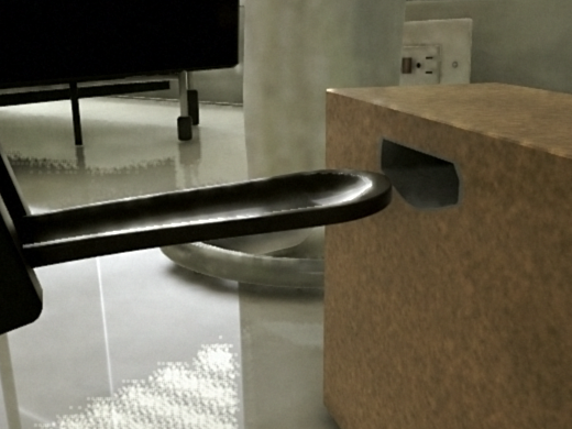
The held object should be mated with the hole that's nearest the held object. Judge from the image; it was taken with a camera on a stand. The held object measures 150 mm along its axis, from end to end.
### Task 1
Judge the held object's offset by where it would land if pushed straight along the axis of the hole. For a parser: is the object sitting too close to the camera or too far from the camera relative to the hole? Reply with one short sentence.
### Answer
It is too close to the camera.
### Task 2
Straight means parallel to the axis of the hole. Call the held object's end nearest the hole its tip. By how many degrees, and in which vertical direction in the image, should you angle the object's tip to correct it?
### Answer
7° down
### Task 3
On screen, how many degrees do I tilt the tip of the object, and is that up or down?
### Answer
7°, down
